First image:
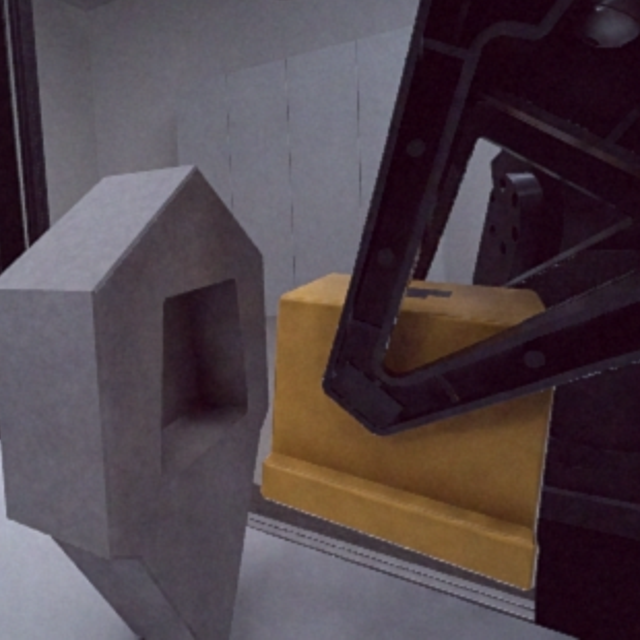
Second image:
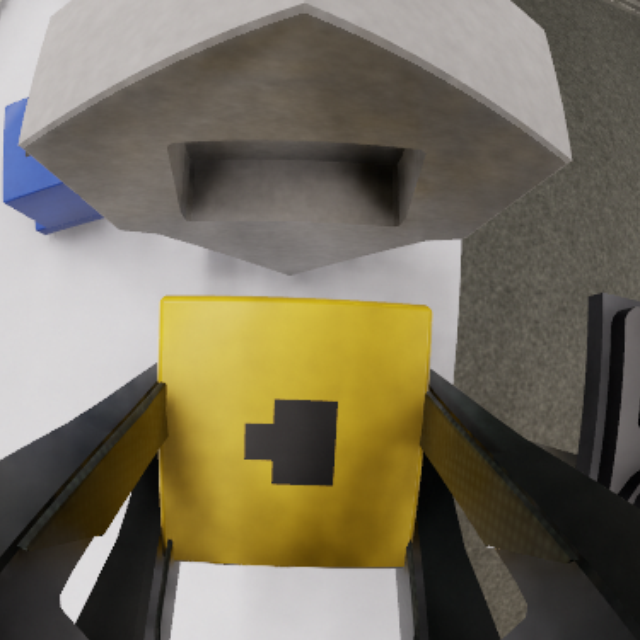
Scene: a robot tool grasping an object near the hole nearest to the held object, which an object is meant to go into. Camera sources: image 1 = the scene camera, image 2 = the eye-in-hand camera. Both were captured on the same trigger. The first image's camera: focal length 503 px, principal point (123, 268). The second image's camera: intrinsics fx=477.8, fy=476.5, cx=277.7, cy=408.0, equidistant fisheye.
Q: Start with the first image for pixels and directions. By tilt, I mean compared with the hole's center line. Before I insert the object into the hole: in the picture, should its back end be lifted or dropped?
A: Lifted
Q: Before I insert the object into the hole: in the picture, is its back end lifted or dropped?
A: Dropped
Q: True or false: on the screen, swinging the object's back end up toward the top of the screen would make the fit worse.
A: False
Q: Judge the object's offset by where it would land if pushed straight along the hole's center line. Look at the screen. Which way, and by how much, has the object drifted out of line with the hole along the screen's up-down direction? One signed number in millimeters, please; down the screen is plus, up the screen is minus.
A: -2.3 mm
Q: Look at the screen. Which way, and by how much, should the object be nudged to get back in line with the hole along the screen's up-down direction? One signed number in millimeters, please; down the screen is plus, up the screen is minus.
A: +2.3 mm
